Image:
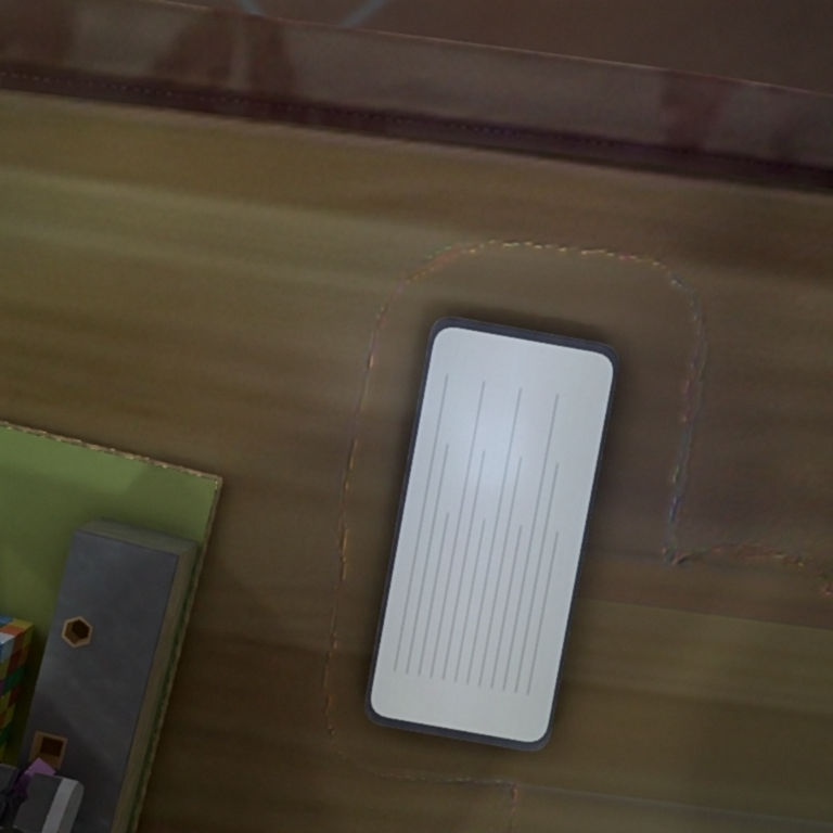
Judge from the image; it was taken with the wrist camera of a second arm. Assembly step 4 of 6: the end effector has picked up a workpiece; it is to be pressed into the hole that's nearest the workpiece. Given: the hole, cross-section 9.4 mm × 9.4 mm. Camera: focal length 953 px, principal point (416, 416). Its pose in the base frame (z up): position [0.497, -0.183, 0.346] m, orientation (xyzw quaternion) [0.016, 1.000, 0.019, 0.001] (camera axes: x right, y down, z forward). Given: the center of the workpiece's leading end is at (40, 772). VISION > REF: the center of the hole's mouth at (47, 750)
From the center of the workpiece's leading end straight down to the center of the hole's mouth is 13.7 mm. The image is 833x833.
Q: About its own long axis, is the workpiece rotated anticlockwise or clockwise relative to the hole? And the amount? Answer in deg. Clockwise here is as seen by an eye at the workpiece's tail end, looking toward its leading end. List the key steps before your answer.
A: Across its leading end, its midline runs from (31, 765) to (48, 779)
Matched to the hole, that would run from (29, 769) to (51, 775)
So it's rolled about 27° clockwise
Answer: 27° clockwise

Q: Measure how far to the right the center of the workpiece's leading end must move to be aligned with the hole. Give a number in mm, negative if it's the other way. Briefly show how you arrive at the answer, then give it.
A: Leading end at (40, 772), hole at (47, 750)
Gap along the axis ≈ 13.7 mm
Pushed straight in, it lands at (55, 756)
Its miss has a component of 7.5 px to the right
Scale that way ≈ 2.78 px/mm
Offset = 7.5 / 2.78 = 2.7 mm
Answer: -2.7

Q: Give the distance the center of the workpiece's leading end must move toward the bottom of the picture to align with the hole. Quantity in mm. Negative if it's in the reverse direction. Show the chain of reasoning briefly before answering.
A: Leading end at (40, 772), hole at (47, 750)
Gap along the axis ≈ 13.7 mm
Pushed straight in, it lands at (55, 756)
Its miss has a component of 6.7 px toward the bottom of the picture
Scale that way ≈ 2.74 px/mm
Offset = 6.7 / 2.74 = 2.4 mm
Answer: -2.4

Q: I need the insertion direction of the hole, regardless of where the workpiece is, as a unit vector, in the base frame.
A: [0.00, 0.00, -1.00]

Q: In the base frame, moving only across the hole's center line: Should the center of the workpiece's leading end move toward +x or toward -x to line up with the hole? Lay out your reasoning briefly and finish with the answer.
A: Move to the right ≈ -2.7 mm, along [-1.00, 0.03, 0.00]
Move toward the bottom of the picture ≈ -2.5 mm, along [0.03, 1.00, 0.00]
x: -2.7 × -1.0 + -2.5 × 0.03 = 2.6 mm
Answer: +x

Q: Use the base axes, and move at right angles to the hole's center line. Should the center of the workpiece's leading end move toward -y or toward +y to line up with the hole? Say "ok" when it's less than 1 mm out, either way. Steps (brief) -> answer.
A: Move to the right ≈ -2.7 mm, along [-1.00, 0.03, 0.00]
Move toward the bottom of the picture ≈ -2.5 mm, along [0.03, 1.00, 0.00]
y: -2.7 × 0.03 + -2.5 × 1.0 = -2.6 mm
Answer: -y

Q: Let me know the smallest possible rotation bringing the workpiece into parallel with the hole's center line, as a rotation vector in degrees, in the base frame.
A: [1, 1, 0]
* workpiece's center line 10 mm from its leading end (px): (28, 785)
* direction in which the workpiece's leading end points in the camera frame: [-0.01, -0.05, 1.00]
